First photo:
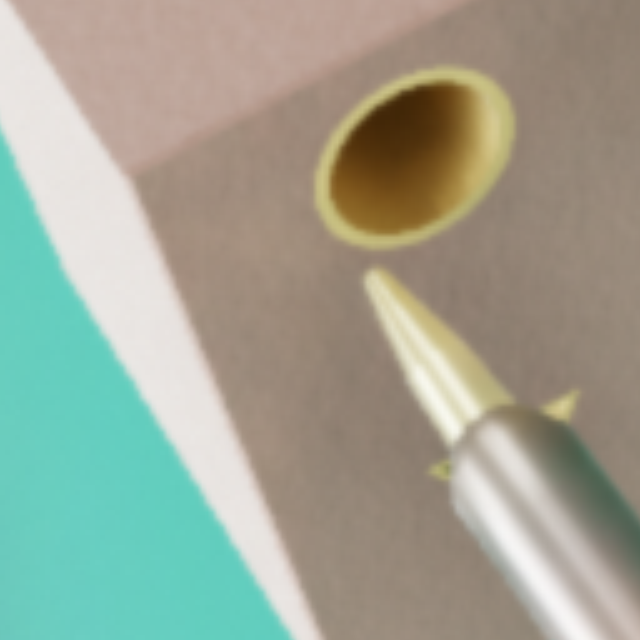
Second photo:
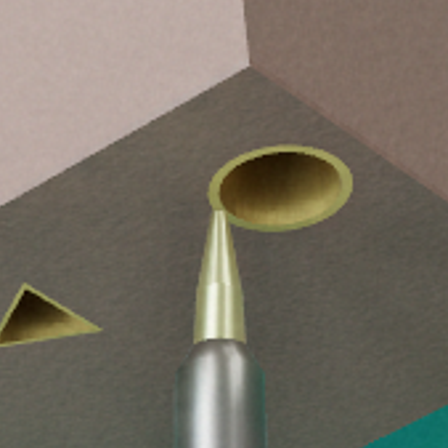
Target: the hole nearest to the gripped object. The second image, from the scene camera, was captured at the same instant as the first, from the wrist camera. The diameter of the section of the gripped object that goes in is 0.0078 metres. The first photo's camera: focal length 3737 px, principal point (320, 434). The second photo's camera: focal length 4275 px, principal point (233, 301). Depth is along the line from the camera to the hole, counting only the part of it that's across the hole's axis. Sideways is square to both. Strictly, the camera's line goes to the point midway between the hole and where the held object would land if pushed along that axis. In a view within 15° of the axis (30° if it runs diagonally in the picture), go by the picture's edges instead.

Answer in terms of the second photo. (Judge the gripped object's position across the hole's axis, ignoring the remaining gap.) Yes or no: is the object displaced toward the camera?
Yes
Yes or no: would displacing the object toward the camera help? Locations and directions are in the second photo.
No
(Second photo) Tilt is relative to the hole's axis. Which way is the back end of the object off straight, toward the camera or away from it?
Away from the camera, by 6.0°.
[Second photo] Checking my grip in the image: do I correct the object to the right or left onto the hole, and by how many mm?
Right, 5.5 mm
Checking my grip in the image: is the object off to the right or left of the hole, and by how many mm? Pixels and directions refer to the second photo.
Left, 5.5 mm
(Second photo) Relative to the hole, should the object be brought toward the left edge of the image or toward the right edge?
It should be brought toward the right edge.
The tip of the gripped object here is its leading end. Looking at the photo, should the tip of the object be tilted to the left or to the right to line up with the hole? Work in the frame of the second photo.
To the left.
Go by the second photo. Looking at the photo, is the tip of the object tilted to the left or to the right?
To the right.
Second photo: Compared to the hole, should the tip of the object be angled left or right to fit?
Left.
